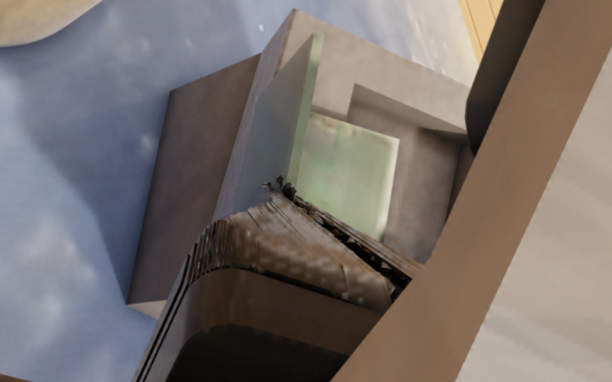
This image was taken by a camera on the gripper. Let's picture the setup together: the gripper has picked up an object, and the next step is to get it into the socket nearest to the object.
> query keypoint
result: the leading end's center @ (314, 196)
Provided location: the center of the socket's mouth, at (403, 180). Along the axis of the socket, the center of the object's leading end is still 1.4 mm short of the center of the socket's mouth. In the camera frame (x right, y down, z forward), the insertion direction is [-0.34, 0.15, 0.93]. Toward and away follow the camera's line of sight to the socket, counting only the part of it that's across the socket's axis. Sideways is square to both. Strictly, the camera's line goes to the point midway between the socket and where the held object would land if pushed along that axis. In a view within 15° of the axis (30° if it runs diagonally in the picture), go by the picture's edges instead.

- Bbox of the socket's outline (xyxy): [317, 82, 479, 277]
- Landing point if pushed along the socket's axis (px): (312, 197)
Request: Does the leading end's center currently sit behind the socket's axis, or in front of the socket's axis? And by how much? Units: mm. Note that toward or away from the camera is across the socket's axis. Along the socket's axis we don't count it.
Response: 28.5 mm in front
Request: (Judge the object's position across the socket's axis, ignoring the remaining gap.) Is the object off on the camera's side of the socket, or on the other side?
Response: the camera's side
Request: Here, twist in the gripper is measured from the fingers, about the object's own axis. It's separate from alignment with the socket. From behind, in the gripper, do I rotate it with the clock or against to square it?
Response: with
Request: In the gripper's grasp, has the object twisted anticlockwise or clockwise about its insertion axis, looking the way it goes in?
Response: Anticlockwise
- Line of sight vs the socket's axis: 32°
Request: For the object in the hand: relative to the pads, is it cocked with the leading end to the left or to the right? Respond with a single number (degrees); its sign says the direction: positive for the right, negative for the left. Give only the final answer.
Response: 0
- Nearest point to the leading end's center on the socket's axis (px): (406, 179)
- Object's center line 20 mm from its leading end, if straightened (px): (344, 180)
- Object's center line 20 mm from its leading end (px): (345, 181)
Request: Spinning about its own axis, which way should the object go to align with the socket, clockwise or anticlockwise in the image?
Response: It should go clockwise.
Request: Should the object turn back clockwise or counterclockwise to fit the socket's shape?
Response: clockwise
